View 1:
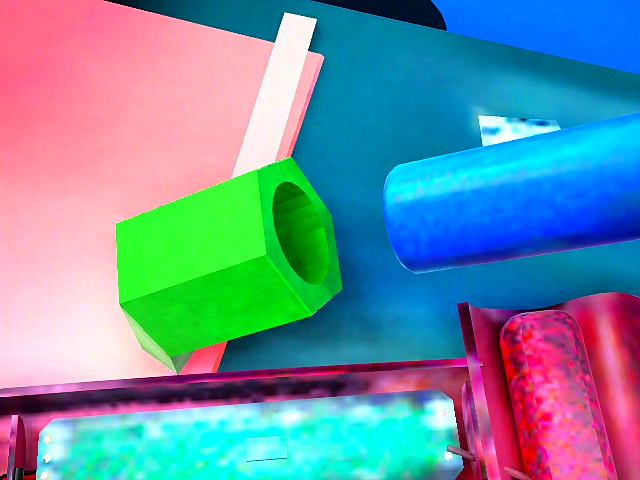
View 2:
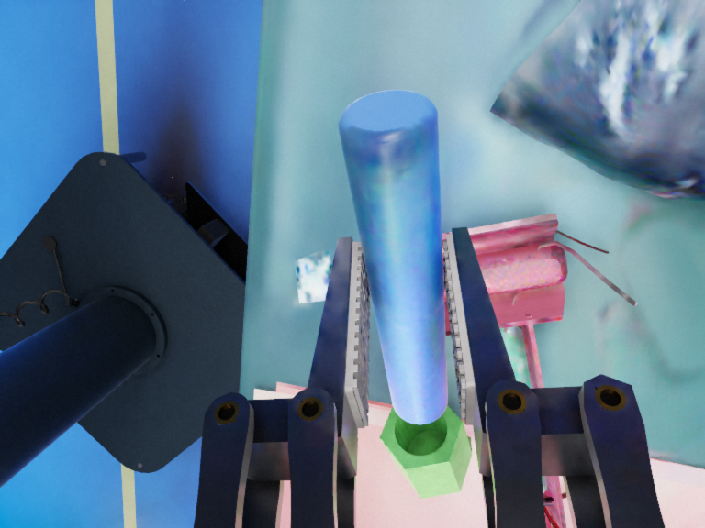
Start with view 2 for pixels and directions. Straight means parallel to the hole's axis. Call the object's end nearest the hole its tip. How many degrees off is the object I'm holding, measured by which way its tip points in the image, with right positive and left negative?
-7°

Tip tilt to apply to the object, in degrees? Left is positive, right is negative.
-7°

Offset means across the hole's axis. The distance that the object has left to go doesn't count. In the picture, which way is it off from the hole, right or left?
right

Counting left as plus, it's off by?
-5 mm
